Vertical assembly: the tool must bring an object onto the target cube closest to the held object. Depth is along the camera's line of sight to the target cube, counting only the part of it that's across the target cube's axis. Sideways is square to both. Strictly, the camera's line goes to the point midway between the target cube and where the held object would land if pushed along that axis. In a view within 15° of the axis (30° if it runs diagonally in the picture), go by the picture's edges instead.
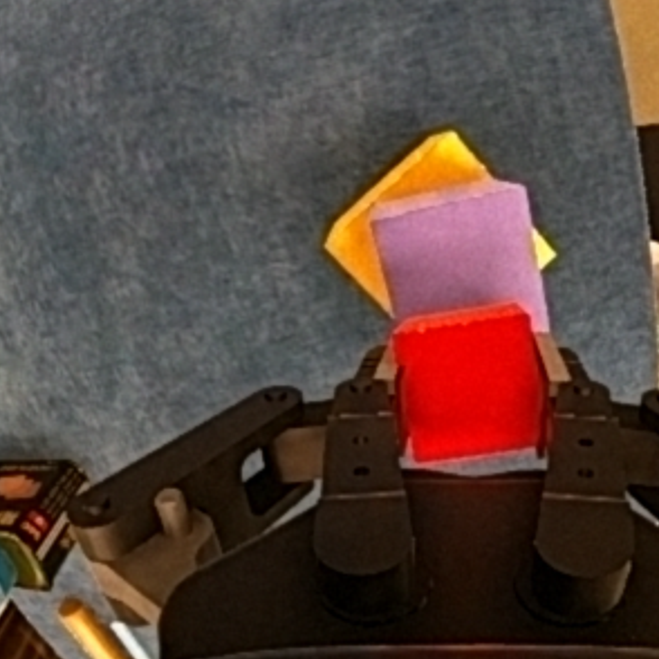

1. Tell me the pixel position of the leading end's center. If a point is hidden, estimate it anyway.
(470, 364)
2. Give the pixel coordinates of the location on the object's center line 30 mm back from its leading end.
(470, 387)
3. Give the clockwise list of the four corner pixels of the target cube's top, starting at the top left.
(368, 221), (525, 184), (550, 330), (407, 369)
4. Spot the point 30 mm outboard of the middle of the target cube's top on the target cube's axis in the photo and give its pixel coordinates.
(486, 305)
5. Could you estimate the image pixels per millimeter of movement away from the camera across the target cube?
3.0
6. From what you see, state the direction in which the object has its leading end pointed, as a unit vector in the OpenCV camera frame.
[0.05, -0.05, 1.00]
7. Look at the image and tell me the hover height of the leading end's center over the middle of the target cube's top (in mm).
10 mm
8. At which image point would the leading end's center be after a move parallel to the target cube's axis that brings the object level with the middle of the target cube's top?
(464, 353)
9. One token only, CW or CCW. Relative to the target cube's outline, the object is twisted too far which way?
CW
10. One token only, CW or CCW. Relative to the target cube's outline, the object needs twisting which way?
CCW
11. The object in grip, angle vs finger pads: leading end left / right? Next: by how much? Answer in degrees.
0°
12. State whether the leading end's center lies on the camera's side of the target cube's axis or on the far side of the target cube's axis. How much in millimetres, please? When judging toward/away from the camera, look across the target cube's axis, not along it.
Far side, 22 mm
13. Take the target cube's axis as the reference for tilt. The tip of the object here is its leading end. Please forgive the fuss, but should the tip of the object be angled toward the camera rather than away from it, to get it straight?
Yes
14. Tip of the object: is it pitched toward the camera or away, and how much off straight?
Away, 16°
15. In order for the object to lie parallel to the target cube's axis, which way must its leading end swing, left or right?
Left
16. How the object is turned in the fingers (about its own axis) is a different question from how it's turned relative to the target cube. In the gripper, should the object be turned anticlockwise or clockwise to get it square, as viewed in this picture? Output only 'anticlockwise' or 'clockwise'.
clockwise
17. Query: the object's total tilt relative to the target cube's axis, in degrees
16°
